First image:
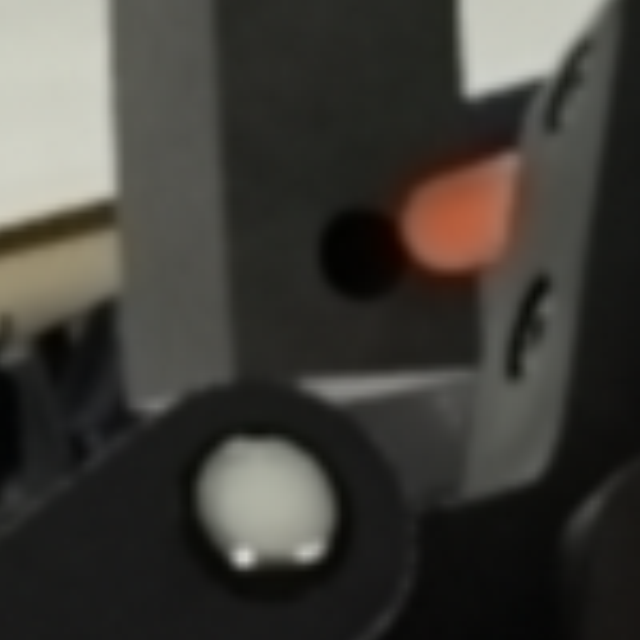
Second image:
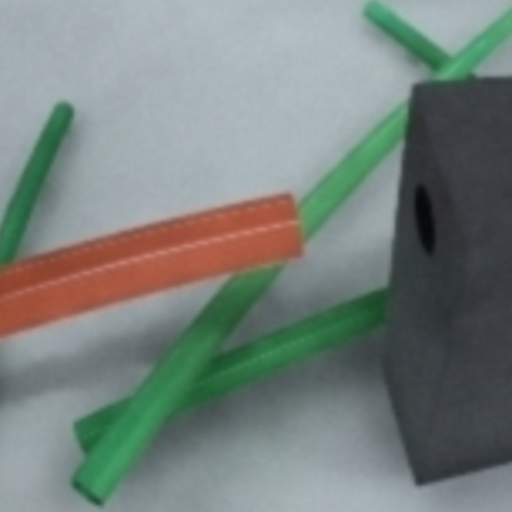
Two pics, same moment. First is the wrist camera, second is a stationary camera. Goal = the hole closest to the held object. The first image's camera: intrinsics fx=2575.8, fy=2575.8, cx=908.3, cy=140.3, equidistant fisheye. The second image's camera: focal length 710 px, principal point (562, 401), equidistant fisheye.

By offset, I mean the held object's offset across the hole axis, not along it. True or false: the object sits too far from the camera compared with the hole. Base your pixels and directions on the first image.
True
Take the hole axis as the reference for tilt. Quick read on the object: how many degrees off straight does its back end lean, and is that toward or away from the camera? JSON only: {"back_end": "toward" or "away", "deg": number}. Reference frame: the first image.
{"back_end": "toward", "deg": 5.1}
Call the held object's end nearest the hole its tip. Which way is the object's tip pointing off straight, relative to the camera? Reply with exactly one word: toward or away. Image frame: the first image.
away
